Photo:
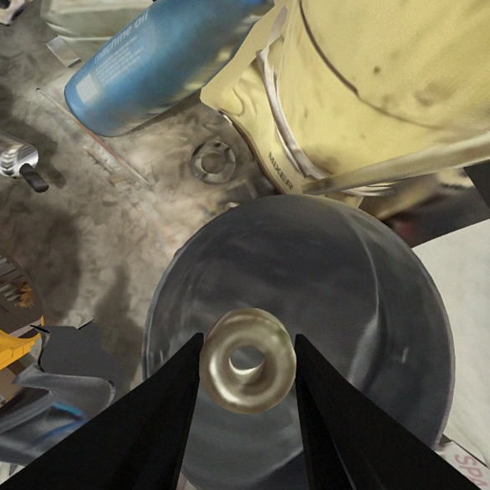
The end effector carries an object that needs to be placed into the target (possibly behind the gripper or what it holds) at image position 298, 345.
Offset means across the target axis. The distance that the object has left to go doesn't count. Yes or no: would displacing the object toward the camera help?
No

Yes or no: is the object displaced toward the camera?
Yes

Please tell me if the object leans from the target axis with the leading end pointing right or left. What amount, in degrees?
3.0° right

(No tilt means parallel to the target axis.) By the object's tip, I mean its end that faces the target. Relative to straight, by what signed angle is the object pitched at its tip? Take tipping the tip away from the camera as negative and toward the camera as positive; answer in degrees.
+9.7°

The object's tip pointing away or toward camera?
toward

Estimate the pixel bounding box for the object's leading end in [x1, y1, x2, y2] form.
[203, 307, 292, 395]

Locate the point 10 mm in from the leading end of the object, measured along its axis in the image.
(247, 365)

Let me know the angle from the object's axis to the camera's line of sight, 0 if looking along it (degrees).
29.8

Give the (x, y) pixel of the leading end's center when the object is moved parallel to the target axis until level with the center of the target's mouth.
(248, 342)
